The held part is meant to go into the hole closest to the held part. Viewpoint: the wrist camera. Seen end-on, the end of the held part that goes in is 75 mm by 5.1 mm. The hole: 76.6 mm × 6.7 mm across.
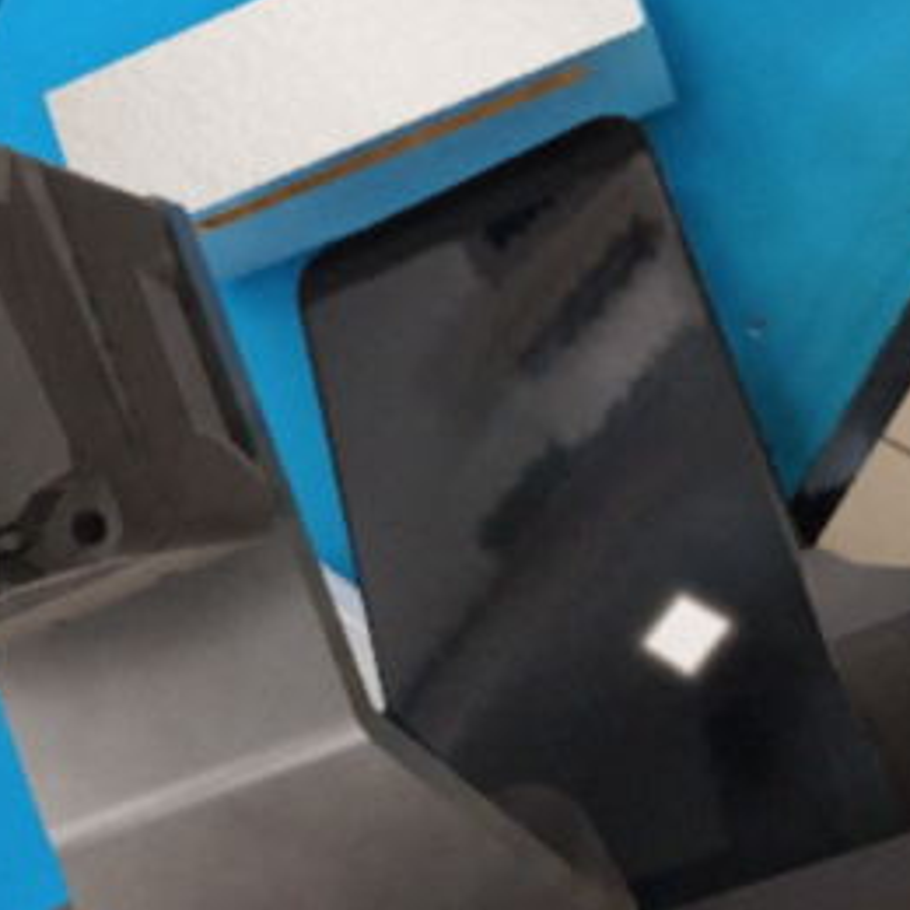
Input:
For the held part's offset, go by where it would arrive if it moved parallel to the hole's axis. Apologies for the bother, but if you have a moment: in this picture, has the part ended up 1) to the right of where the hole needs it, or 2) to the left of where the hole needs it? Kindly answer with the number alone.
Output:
1
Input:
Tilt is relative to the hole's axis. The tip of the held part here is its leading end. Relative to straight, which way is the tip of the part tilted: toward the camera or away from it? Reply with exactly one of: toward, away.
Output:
away
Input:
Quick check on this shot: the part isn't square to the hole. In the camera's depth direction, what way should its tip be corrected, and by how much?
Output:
Toward the camera, 21°
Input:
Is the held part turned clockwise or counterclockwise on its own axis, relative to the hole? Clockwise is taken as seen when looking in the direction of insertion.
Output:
Counterclockwise
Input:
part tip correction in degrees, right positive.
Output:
-3
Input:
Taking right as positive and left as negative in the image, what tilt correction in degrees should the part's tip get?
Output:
-3°
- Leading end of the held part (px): [461, 187]
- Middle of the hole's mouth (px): [380, 154]
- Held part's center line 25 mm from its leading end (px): [492, 294]
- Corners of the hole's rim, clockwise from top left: [197, 223], [566, 71], [573, 81], [214, 229]
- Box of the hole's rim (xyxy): [197, 71, 573, 229]
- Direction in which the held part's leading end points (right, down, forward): [-0.26, -0.88, 0.39]
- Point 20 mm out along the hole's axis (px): [413, 255]
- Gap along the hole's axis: 8.7 mm
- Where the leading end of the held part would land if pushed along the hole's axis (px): [447, 145]
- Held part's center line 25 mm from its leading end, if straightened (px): [502, 309]
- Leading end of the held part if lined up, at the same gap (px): [394, 198]
